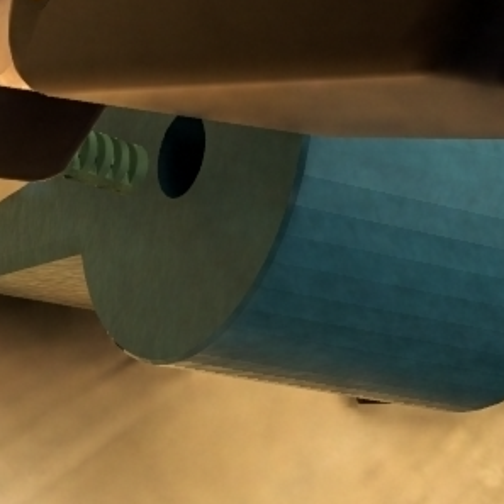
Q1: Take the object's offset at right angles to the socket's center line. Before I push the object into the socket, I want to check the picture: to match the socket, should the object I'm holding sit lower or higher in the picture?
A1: higher

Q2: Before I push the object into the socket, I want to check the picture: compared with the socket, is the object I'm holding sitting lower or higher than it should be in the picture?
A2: lower

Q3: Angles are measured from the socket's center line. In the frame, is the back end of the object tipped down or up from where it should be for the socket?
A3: up

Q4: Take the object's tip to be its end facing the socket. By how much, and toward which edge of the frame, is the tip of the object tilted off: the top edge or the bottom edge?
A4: 4.1° toward the bottom edge

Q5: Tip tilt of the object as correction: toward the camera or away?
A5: As correction, the tip should be tilted 5.5° toward the camera.

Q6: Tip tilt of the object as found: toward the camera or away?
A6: As found, the tip is tilted 5.5° away from the camera.

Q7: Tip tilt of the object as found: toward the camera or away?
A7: As found, the tip is tilted 5.5° away from the camera.
